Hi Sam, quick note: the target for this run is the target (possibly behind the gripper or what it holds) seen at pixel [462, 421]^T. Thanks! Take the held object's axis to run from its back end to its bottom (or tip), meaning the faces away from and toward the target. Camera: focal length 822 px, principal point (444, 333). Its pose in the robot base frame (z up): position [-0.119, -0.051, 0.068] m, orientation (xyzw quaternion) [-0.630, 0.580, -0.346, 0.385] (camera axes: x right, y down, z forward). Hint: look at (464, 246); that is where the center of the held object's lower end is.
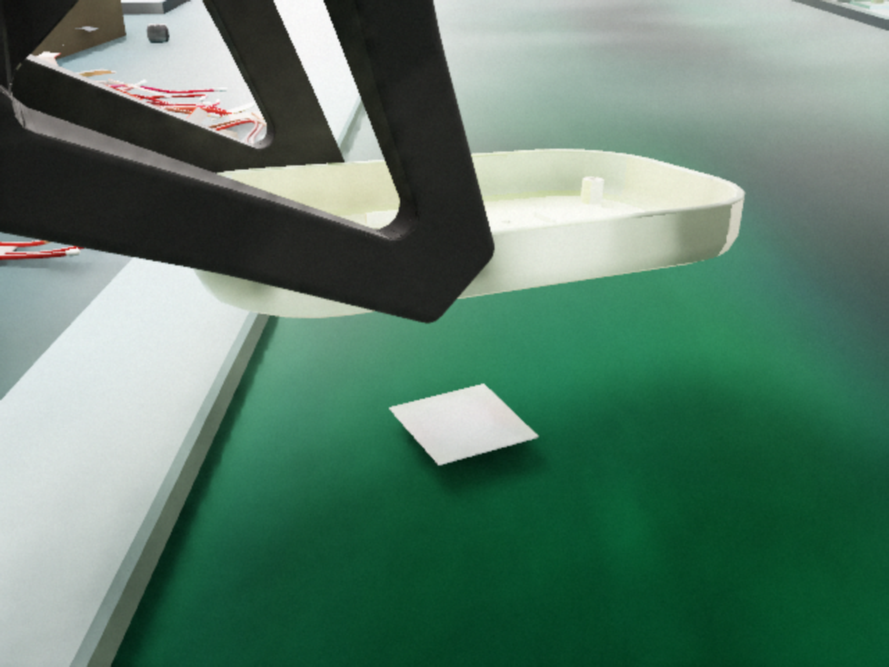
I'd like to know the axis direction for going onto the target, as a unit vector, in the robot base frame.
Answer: [0.00, 0.00, -1.00]

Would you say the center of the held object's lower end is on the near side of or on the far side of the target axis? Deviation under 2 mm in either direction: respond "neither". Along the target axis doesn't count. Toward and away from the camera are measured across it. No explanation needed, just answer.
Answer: neither

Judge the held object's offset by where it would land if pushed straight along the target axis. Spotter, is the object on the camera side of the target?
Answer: Yes

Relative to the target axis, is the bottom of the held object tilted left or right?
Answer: Left

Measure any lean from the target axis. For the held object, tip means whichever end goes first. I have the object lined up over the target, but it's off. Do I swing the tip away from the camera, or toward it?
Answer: Away from the camera.

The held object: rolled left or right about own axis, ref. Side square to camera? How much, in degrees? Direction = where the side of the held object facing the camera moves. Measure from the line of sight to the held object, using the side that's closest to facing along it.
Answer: Right, 27 degrees

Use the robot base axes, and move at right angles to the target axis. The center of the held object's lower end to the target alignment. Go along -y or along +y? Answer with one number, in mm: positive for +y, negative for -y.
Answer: 1

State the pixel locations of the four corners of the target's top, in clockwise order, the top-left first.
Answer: (389, 407), (483, 382), (539, 435), (437, 466)

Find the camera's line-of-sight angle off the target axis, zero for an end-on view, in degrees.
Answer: 56 degrees

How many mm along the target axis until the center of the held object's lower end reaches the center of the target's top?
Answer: 39 mm

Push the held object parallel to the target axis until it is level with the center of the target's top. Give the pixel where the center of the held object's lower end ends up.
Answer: (464, 425)

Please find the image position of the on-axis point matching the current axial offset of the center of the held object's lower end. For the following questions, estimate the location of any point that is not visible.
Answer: (462, 243)
